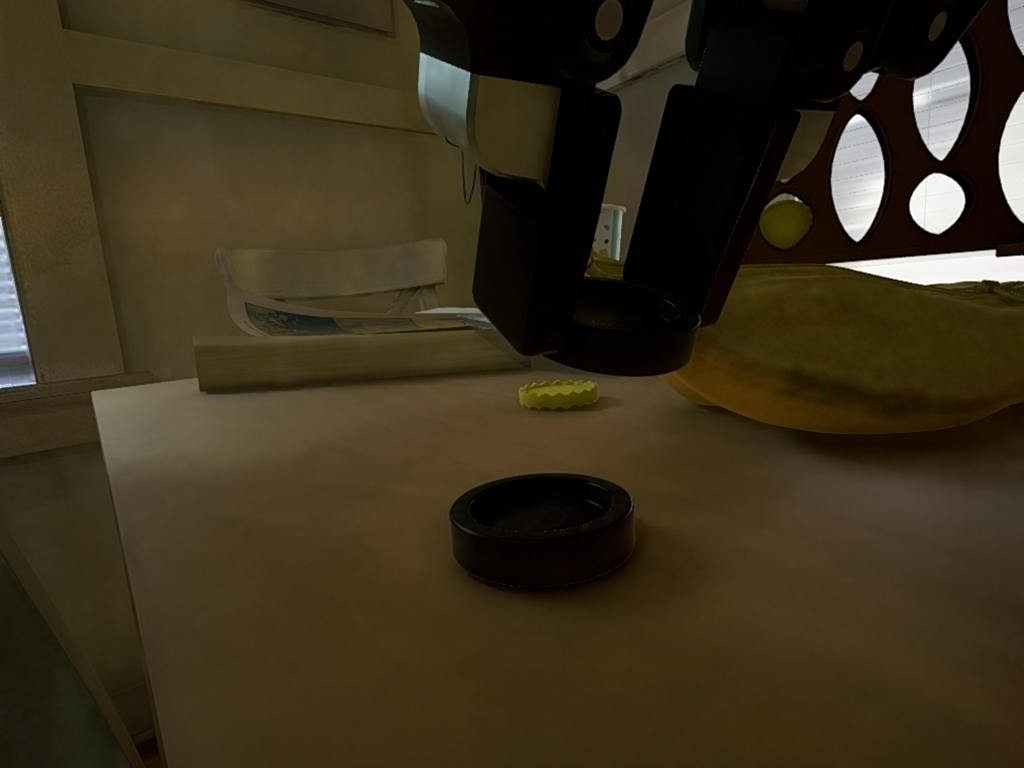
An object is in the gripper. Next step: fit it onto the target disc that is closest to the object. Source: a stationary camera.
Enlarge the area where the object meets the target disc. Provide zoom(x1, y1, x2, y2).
zoom(330, 190, 780, 640)
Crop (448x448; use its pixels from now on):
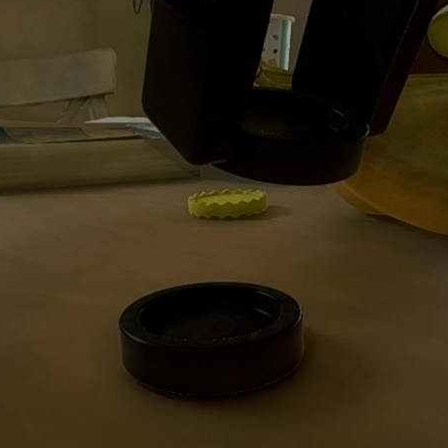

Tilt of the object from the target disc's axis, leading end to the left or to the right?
Left

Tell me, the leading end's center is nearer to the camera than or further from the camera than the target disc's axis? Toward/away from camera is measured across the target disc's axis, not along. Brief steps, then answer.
Leading end at (271, 149), target disc at (209, 309)
Gap along the axis ≈ 26.1 mm
Pushed straight on, it lands at (278, 286)
Its miss has a component of 20.5 px further from the camera
Scale that way ≈ 1.9 px/mm
Offset = 20.5 / 1.9 = 10.8 mm
Final answer: Further

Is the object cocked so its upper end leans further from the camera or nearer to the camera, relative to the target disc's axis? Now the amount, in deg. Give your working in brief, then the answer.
If it were straight, the object would be seen about 85° from end-on
It's seen about 69° from end-on
Its upper end leans 85 - 69 = 16° nearer to the camera, so its leading end points further from the camera
Final answer: 16° nearer

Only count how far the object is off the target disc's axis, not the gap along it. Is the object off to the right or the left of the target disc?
It's off to the right.

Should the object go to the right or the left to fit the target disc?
It should go to the left.
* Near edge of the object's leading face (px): (272, 185)
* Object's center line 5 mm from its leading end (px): (275, 123)
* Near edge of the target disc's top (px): (204, 349)
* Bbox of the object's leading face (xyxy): [185, 119, 358, 187]
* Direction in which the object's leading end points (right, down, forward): [-0.10, 0.89, 0.45]
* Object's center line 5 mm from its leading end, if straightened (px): (269, 121)
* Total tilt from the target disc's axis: 21°
